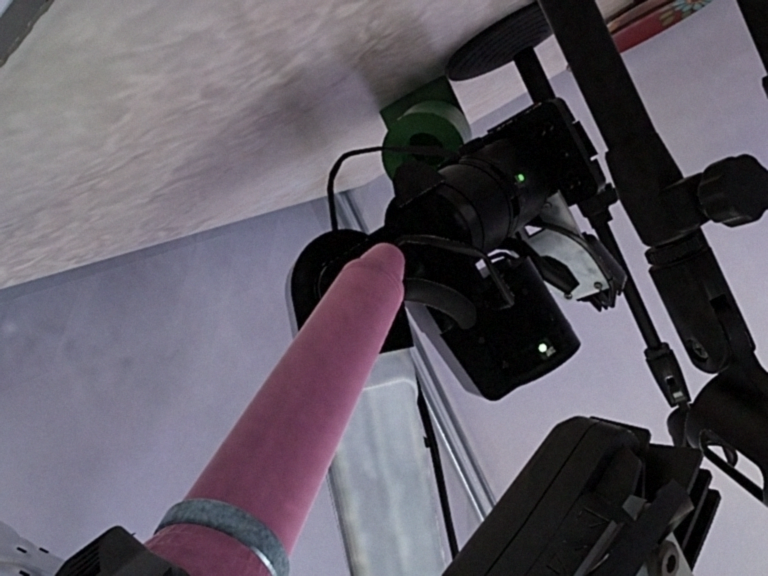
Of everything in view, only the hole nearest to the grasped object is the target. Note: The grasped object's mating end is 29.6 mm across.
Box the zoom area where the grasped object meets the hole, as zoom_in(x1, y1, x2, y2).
zoom_in(160, 30, 590, 460)
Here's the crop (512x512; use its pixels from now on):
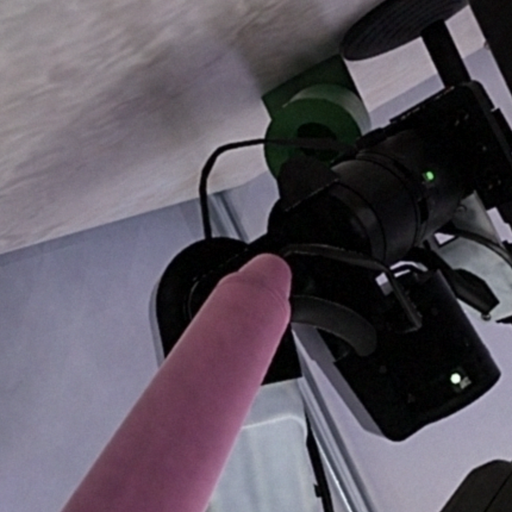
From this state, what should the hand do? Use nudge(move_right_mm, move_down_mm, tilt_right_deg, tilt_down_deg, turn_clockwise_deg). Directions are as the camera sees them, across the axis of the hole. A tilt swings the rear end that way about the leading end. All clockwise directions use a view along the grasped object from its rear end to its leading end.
nudge(-14.5, -3.6, 4, -9, 0)
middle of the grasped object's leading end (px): x=270, y=271
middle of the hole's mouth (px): x=312, y=149
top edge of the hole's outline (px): x=313, y=122
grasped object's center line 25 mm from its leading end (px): x=252, y=304
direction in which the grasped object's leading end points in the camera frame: [0.27, -0.52, 0.82]
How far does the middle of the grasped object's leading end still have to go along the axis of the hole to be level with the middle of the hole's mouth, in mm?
Hard to tell when looking along the axis: roughly 197 to 250 mm. A look from the side would settle it.
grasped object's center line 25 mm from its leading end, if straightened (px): x=257, y=295
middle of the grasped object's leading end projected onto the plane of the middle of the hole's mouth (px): x=336, y=155
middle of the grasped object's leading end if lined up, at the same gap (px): x=234, y=260
